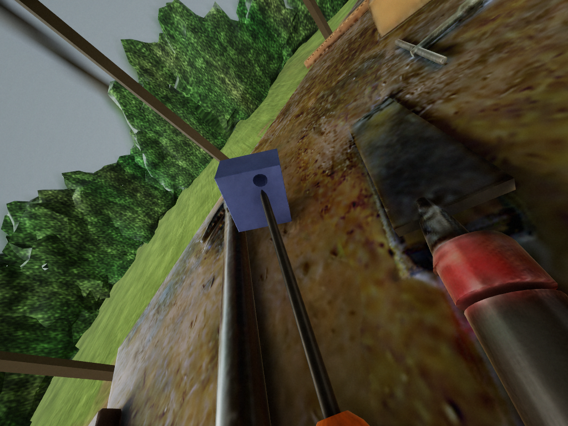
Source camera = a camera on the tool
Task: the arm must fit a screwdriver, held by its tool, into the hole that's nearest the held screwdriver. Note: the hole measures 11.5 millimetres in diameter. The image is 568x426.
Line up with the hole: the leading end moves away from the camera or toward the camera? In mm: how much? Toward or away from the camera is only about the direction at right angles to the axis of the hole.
Toward, 3 mm

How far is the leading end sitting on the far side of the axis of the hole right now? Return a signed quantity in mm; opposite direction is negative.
3

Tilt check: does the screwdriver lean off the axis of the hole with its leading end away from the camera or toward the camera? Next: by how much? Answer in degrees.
Toward, 1 degree

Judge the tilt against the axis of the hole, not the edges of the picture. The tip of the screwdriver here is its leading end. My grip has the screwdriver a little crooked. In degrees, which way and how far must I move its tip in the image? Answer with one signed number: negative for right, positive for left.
-9°

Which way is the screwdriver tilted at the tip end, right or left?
Left
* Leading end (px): [261, 190]
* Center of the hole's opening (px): [260, 180]
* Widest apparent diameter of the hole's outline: 15 px
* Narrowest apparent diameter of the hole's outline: 13 px
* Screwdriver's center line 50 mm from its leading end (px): [276, 238]
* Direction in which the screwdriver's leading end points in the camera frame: [-0.25, -0.64, 0.73]
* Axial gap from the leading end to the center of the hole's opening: 9 mm
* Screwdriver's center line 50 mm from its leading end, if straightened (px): [263, 238]
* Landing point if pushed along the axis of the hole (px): [261, 183]
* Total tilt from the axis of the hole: 9 degrees
